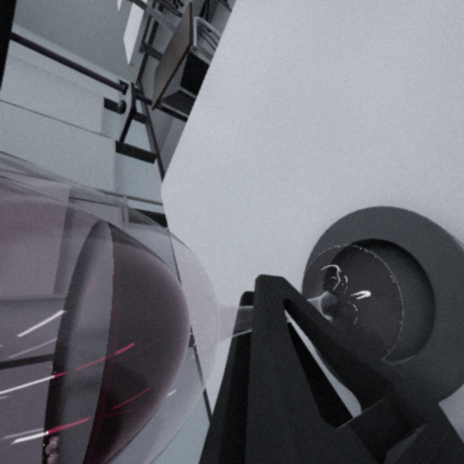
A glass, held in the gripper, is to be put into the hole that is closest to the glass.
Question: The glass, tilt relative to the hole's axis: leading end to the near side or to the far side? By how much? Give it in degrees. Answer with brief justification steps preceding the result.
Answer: If it were straight, the glass would be seen about 34° from end-on
It's seen about 31° from end-on
Its rear end leans 34 - 31 = 3° to the near side, so its leading end points to the far side
Final answer: far side, 3°

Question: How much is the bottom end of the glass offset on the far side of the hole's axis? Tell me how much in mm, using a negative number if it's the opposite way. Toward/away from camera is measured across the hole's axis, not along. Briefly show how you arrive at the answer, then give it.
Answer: Leading end at (344, 302), hole at (369, 298)
Gap along the axis ≈ 5.8 mm
Pushed straight in, it lands at (349, 302)
Its miss has a component of 20.1 px to the far side
Scale that way ≈ 1.37 px/mm
Offset = 20.1 / 1.37 = 14.7 mm
Final answer: +14.7

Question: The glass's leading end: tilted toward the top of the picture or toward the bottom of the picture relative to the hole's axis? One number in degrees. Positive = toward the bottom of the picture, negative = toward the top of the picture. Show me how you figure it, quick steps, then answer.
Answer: Leading end at (344, 302)
50 mm back along its center line: (289, 311)
If it were straight, that would be at (285, 311)
The difference has a component of 0.1 px toward the bottom of the picture
At about 2.24 px/mm, that's 0.1 / 2.24 = 0.0 mm
Its rear end leans asin(0.0 / 50) = 0° that way
Final answer: 0

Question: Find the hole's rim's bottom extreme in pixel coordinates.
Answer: (382, 366)

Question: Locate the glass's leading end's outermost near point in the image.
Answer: (401, 294)

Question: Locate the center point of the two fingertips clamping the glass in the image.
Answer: (262, 284)
